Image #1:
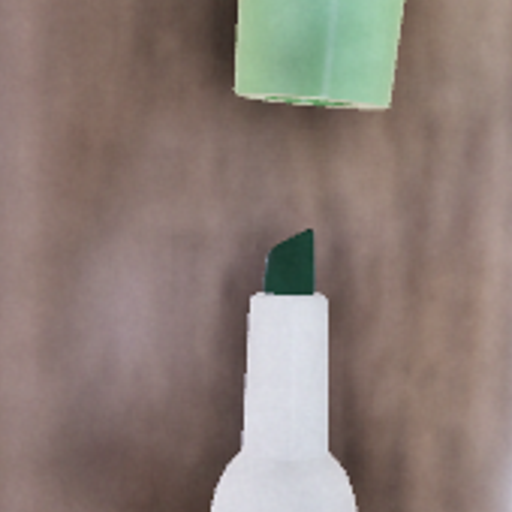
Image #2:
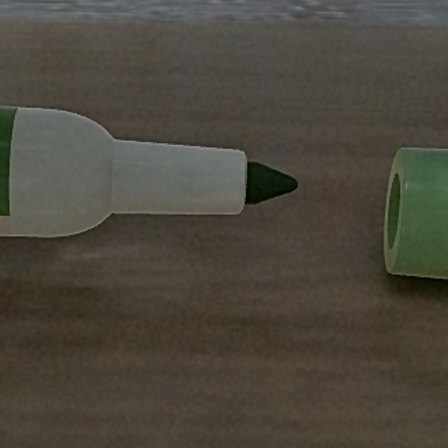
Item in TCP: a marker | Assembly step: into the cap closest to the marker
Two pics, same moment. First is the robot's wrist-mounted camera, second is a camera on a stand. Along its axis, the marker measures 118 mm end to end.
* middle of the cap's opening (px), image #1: (311, 101)
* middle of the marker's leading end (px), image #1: (298, 228)
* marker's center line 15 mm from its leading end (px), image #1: (295, 377)
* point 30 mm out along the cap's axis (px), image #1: (284, 398)
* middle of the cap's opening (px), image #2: (393, 211)
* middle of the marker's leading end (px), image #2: (297, 184)
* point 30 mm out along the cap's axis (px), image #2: (154, 196)
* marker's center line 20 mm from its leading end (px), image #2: (137, 177)
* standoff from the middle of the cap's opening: 12.2 mm
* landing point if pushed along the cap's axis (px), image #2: (396, 190)
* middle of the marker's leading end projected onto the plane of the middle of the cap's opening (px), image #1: (310, 100)
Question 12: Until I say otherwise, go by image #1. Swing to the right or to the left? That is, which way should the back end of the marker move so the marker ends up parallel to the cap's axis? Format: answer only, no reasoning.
left
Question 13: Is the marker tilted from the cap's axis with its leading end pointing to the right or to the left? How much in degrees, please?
4.0° left
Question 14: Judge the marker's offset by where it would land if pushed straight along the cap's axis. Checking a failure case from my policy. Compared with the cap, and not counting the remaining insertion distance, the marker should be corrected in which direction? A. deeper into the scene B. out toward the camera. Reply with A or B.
A
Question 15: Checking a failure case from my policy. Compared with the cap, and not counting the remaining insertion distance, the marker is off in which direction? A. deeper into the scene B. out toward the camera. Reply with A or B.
B
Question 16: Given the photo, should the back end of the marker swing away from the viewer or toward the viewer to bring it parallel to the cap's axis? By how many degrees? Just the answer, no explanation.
0.9° away
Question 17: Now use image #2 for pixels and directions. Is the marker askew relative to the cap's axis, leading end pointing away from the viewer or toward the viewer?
away
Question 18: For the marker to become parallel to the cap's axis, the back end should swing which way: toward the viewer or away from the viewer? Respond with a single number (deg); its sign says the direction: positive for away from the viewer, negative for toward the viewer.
4.0
